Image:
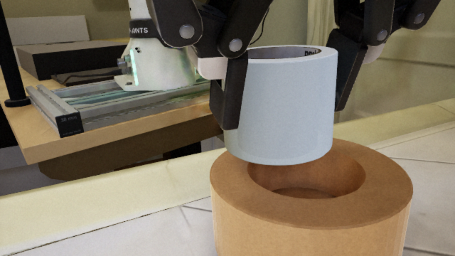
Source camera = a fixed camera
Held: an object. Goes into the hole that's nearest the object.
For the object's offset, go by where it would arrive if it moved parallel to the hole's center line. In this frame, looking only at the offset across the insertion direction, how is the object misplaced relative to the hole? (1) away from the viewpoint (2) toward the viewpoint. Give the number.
1
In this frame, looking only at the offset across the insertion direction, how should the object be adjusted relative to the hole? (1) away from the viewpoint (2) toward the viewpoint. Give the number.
2
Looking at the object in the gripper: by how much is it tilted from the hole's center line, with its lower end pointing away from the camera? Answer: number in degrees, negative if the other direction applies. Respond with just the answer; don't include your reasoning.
2
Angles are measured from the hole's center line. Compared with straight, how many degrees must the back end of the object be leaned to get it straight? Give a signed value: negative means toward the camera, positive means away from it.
+2°
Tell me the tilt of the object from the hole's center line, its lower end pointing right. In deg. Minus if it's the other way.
1
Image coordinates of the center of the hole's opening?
x=304, y=167
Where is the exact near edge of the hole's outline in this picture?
x=306, y=199
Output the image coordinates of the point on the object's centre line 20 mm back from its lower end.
x=276, y=106
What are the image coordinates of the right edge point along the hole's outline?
x=364, y=170
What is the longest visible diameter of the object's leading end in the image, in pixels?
107
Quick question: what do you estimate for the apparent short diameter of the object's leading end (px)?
43
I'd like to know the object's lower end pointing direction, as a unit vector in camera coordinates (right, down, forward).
[0.06, 0.93, 0.36]
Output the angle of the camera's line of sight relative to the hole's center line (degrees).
63
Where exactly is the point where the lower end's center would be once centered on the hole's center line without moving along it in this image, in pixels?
x=304, y=150
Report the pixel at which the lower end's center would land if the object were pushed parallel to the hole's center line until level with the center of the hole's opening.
x=276, y=157
